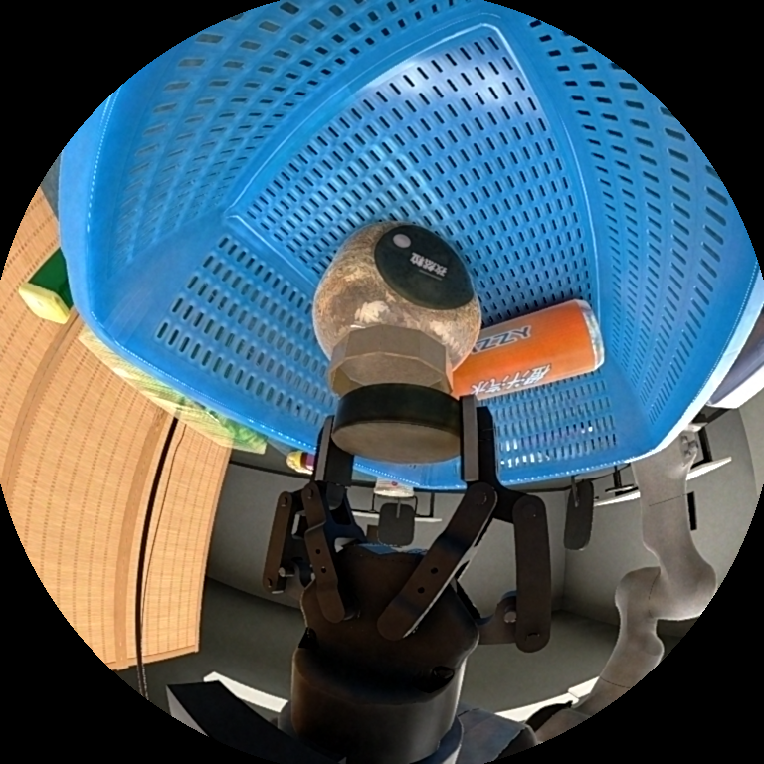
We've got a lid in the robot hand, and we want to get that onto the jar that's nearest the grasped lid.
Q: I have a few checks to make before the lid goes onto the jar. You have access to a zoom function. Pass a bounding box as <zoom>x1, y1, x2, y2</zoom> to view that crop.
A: <zoom>260, 280, 500, 520</zoom>
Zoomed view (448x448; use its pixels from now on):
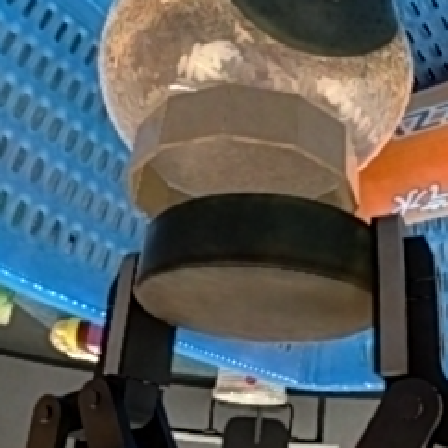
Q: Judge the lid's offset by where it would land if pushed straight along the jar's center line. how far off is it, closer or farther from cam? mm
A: farther, 14.7 mm
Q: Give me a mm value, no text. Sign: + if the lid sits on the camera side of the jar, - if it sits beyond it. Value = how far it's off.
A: -14.7
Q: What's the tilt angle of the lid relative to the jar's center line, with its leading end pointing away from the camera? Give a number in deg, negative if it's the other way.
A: 1
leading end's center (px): (264, 252)
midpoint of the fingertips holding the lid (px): (262, 249)
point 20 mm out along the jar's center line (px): (232, 279)
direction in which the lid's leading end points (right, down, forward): [0.10, -0.85, 0.51]
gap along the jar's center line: 5.9 mm
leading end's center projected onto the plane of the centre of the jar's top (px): (266, 233)
